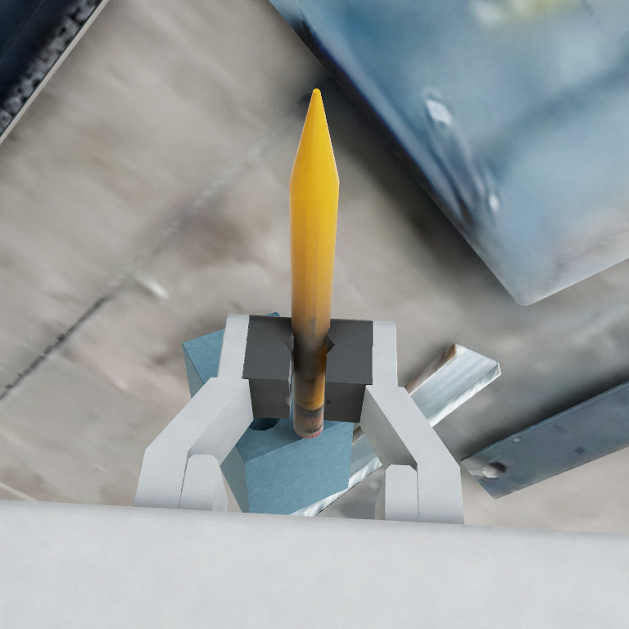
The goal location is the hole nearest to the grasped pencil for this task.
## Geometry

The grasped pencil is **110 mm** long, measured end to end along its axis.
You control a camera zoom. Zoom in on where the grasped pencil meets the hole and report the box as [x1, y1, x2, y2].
[210, 330, 420, 540]
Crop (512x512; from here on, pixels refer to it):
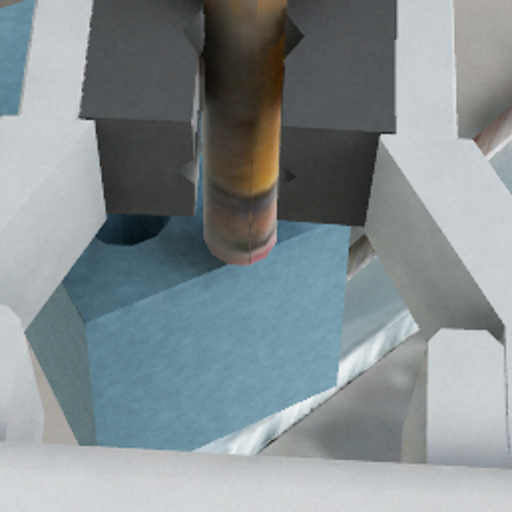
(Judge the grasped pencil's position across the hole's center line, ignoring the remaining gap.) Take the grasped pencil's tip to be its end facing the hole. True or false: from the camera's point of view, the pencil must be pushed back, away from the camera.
True
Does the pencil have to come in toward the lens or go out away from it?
out
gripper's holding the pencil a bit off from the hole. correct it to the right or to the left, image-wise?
to the left
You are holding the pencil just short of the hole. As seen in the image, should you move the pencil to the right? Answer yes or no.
No
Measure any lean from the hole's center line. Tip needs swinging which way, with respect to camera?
Toward the camera.
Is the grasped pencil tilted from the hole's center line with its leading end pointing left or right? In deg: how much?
0°
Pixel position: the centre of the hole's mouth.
(125, 207)
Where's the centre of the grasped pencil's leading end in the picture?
(240, 239)
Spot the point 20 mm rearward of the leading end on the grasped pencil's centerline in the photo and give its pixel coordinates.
(242, 155)
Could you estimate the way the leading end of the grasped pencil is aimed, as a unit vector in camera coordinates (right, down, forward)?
[-0.02, 0.57, 0.82]
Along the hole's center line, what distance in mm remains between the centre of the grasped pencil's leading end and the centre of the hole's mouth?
3.1 mm
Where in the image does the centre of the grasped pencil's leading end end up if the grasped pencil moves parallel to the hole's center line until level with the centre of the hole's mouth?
(240, 256)
